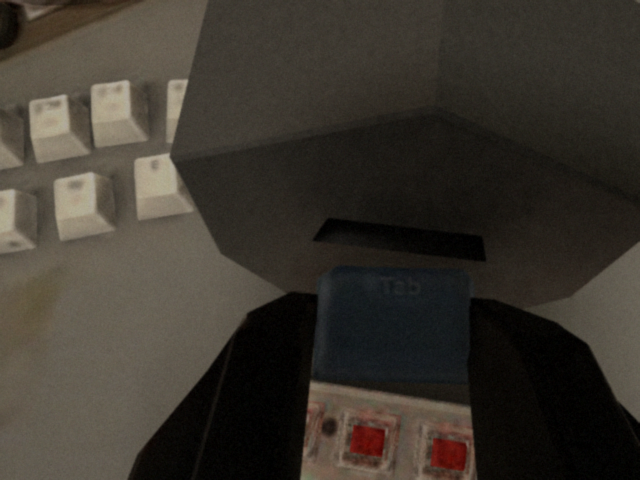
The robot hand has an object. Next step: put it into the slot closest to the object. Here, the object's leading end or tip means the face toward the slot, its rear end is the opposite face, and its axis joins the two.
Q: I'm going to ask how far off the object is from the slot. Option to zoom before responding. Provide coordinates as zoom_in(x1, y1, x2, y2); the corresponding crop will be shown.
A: zoom_in(270, 140, 610, 480)
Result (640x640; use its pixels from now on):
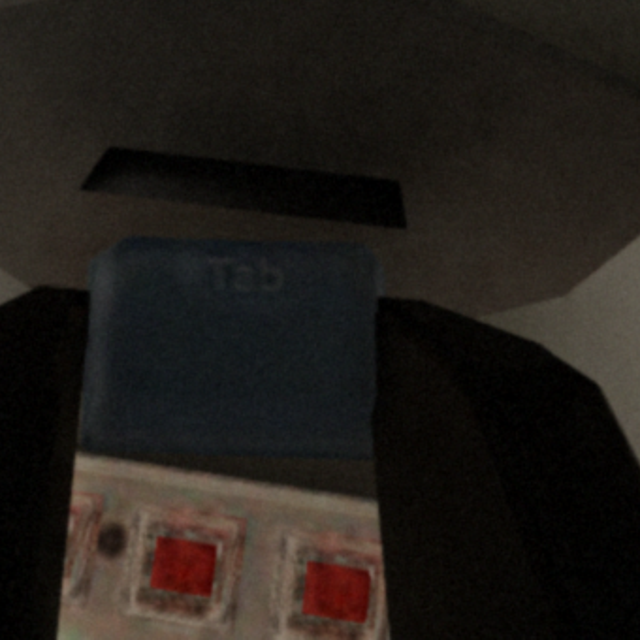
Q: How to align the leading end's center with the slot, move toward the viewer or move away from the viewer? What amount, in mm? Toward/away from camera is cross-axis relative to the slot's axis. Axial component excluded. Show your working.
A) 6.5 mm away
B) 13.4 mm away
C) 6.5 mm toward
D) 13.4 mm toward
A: Leading end at (239, 246), slot at (246, 187)
Gap along the axis ≈ 3.2 mm
Pushed straight in, it lands at (243, 213)
Its miss has a component of 25.4 px away from the viewer
Scale that way ≈ 3.91 px/mm
Offset = 25.4 / 3.91 = 6.5 mm
So: C
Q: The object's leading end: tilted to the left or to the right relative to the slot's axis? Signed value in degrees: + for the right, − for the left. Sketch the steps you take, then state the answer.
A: Leading end at (239, 246)
10 mm back along its center line: (240, 354)
If it were straight, that would be at (228, 353)
The difference has a component of 11.6 px to the right
At about 11.45 px/mm, that's 11.6 / 11.45 = 1.0 mm
Its rear end leans asin(1.0 / 10) = 6° that way, so its leading end points to the left
So: -6
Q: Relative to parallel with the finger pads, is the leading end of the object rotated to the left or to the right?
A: left
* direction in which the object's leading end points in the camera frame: [0.04, -0.93, 0.36]
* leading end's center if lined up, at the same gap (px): (243, 222)
